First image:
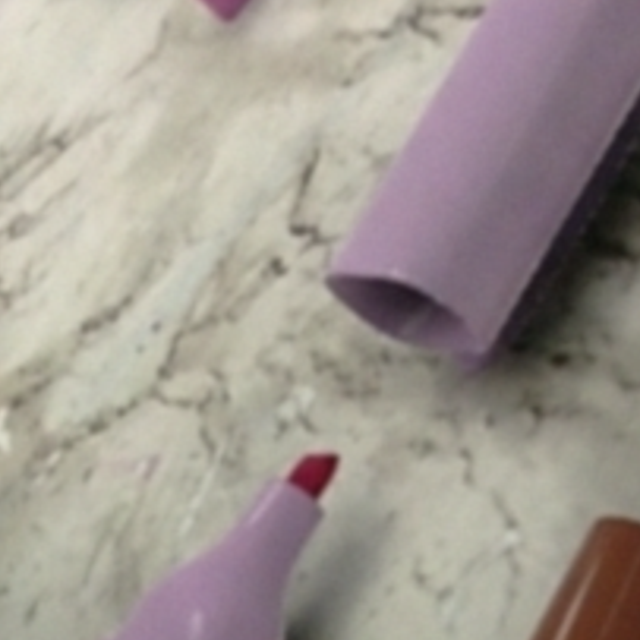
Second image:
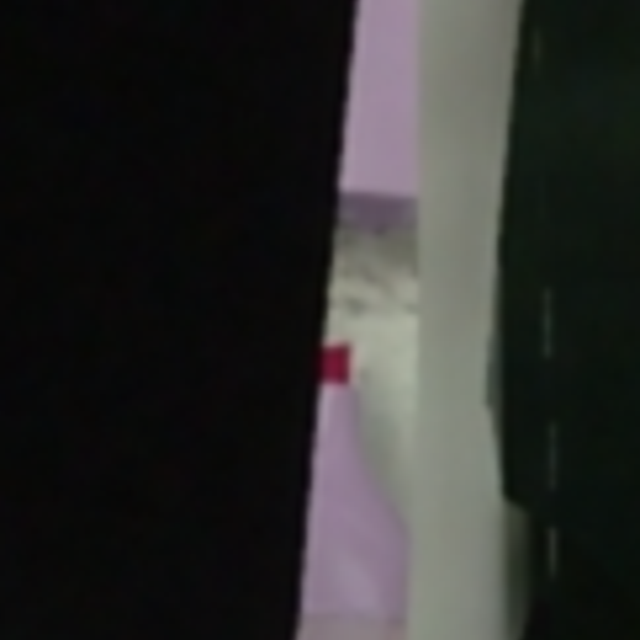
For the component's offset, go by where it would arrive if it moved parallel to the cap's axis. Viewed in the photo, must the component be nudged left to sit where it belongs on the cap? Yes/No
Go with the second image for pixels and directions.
No
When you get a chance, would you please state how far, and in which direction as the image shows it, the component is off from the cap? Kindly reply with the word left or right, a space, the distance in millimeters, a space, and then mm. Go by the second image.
left 4 mm
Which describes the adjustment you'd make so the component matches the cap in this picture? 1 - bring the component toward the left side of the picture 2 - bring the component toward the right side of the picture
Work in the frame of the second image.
2
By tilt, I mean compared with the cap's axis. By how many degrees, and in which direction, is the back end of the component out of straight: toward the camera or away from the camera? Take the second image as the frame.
3°, toward the camera
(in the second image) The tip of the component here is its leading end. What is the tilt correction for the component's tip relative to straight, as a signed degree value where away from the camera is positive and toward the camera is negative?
-3°
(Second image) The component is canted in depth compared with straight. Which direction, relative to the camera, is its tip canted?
Away from the camera
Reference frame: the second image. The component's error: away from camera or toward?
Away from the camera.
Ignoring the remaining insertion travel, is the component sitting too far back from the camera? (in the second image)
Yes.
